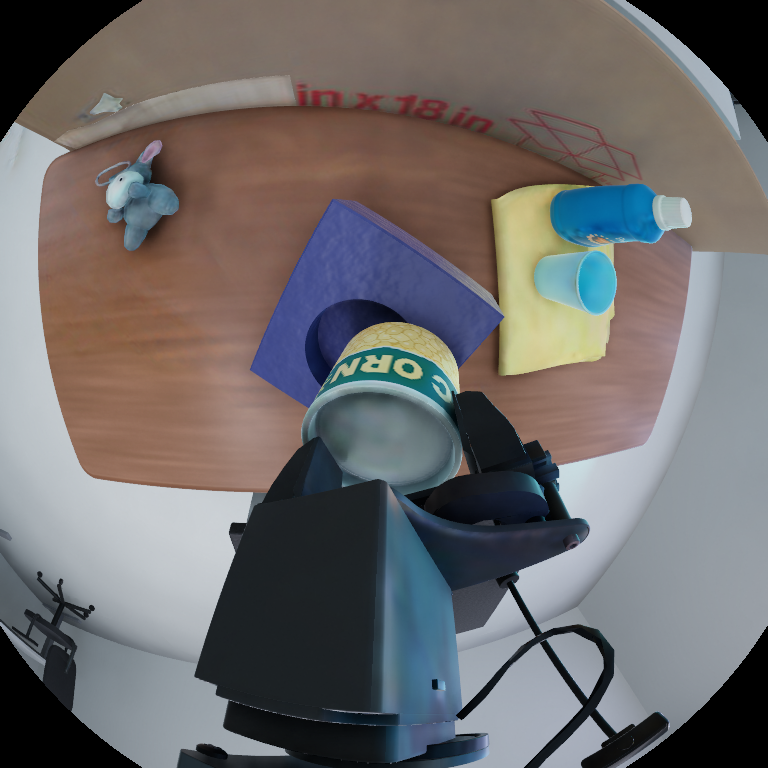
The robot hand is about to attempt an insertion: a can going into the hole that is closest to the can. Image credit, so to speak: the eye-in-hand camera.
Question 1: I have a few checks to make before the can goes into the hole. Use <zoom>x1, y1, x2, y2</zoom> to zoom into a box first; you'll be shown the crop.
<zoom>250, 200, 620, 570</zoom>
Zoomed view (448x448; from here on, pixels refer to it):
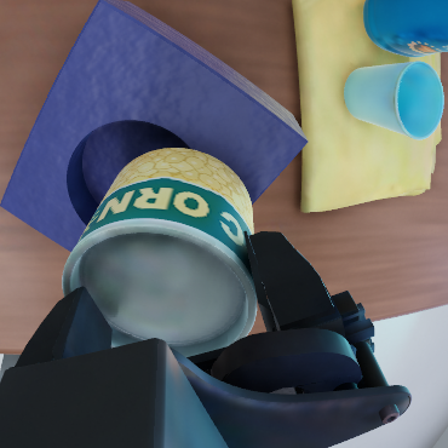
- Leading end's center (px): [179, 214]
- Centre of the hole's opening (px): [134, 190]
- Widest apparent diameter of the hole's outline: 145 px
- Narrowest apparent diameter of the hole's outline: 126 px
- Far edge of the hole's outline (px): [116, 245]
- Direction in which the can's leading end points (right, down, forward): [0.16, -0.54, 0.83]
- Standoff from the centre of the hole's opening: 5.8 mm
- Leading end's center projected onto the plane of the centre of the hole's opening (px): [180, 208]
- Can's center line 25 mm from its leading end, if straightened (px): [171, 246]
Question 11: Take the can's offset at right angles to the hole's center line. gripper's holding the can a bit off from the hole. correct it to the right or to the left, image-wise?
to the left
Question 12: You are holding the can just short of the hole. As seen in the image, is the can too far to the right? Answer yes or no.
Yes
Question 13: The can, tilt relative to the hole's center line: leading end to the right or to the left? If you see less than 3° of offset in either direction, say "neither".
neither
